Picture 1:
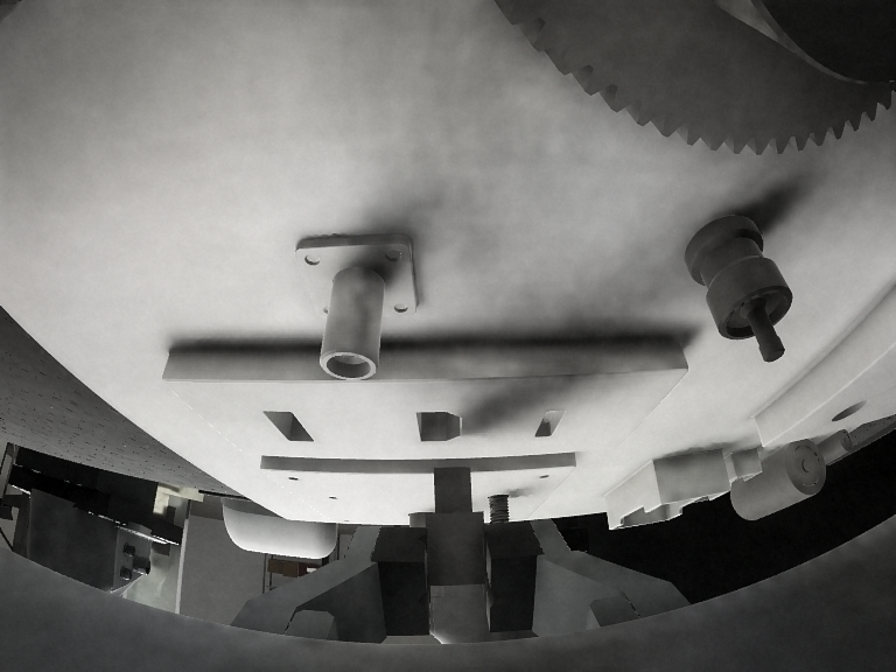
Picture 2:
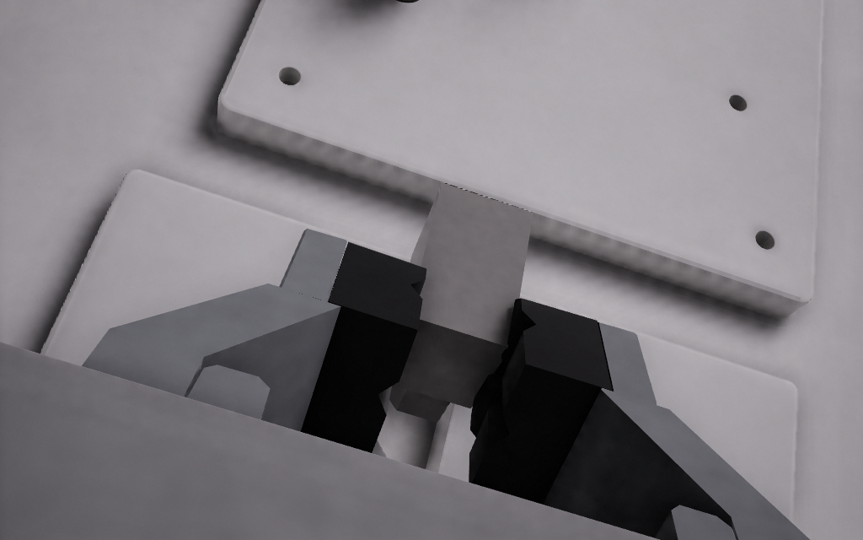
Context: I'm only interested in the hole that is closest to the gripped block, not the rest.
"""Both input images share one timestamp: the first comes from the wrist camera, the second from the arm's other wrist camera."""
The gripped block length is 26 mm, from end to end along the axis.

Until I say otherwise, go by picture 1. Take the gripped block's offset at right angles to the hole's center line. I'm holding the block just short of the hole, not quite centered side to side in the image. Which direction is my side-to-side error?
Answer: Rightward.
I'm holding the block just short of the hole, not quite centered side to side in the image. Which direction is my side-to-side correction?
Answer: Leftward.
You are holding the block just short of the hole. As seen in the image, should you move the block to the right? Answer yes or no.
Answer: No
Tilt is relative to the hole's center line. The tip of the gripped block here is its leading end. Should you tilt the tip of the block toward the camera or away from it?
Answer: away
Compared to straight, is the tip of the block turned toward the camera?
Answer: Yes
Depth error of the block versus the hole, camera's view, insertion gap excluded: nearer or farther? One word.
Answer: farther
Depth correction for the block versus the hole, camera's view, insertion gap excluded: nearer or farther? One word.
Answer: nearer
